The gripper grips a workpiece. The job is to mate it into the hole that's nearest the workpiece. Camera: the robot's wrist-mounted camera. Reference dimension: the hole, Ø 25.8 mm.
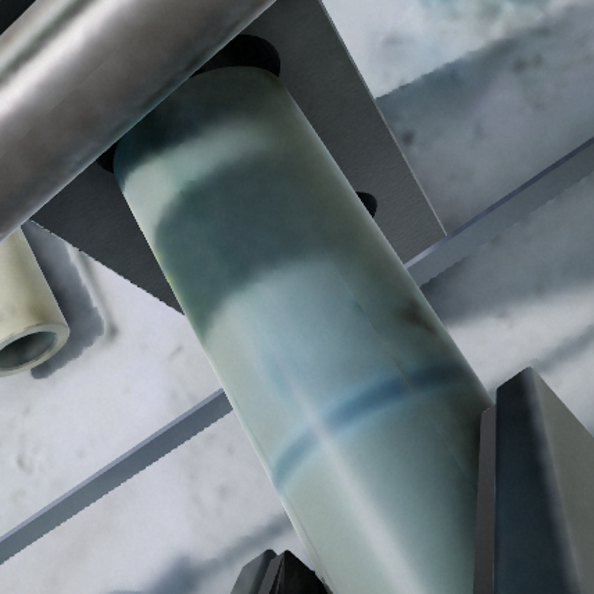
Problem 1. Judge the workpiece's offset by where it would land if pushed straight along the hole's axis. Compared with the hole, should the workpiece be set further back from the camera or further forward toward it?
Further forward
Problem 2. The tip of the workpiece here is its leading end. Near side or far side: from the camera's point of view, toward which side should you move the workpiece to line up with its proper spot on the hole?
Near side
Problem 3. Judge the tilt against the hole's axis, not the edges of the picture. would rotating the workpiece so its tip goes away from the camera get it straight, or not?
no
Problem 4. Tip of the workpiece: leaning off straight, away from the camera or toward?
Away
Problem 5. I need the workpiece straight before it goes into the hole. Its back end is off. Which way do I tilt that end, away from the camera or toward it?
Away from the camera.
